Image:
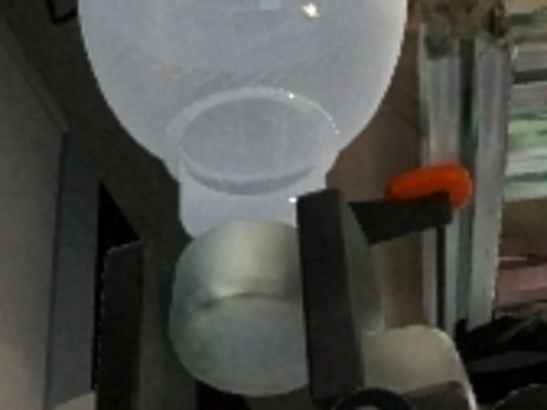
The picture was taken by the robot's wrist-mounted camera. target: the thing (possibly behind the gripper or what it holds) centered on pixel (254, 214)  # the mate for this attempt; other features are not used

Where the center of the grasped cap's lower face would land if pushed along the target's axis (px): [255, 233]
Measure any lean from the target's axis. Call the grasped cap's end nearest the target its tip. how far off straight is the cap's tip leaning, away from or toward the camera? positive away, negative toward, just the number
+13°
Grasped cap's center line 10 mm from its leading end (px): [256, 327]
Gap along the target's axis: 0.93 cm
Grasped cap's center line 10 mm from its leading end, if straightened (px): [261, 335]
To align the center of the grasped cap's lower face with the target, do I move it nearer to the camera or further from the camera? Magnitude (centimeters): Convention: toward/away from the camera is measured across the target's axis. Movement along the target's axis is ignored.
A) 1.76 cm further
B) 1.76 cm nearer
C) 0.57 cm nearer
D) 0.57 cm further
C
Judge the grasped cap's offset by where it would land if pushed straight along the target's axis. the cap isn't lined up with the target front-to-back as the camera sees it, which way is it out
back, away from the camera
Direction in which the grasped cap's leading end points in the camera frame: [0.06, -0.67, 0.74]
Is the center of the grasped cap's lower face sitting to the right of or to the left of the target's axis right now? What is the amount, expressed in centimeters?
0.00 cm
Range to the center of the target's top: 17.2 cm
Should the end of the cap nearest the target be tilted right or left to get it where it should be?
left
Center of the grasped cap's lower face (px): [258, 281]
